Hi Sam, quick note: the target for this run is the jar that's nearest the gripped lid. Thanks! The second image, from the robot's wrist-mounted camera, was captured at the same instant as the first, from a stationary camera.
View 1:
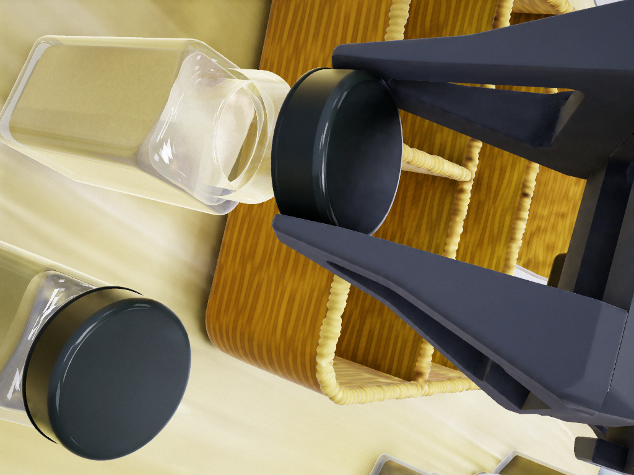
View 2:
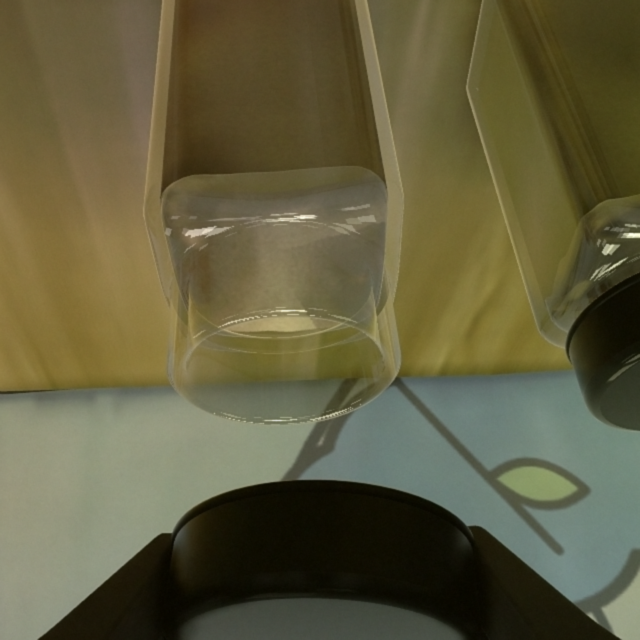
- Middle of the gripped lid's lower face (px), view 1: (319, 155)
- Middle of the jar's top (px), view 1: (261, 139)
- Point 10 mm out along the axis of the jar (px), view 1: (287, 142)
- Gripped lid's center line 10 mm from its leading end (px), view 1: (354, 158)
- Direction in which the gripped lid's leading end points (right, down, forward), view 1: [-0.84, -0.13, 0.52]
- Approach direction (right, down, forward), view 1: [-0.75, -0.19, 0.63]
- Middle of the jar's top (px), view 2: (286, 377)
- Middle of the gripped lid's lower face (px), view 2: (323, 550)
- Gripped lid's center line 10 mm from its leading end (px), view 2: (321, 621)
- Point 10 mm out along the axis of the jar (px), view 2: (290, 433)
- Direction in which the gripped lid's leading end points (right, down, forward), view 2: [0.03, -0.76, 0.65]
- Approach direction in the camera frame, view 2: [-0.08, -0.82, 0.56]
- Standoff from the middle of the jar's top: 26.8 mm
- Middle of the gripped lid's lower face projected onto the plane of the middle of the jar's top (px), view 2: (310, 388)
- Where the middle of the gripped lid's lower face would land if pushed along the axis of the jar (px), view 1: (246, 143)
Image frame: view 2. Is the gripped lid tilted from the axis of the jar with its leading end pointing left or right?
Right
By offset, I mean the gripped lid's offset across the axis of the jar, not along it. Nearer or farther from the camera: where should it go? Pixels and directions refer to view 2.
nearer
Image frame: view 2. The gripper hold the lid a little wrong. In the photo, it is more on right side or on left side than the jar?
Right side
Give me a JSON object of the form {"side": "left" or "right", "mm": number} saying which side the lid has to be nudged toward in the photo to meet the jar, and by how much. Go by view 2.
{"side": "left", "mm": 3.7}
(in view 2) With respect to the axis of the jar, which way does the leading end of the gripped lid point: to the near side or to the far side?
Far side
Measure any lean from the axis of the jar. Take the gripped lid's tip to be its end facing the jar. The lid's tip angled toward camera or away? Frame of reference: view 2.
away
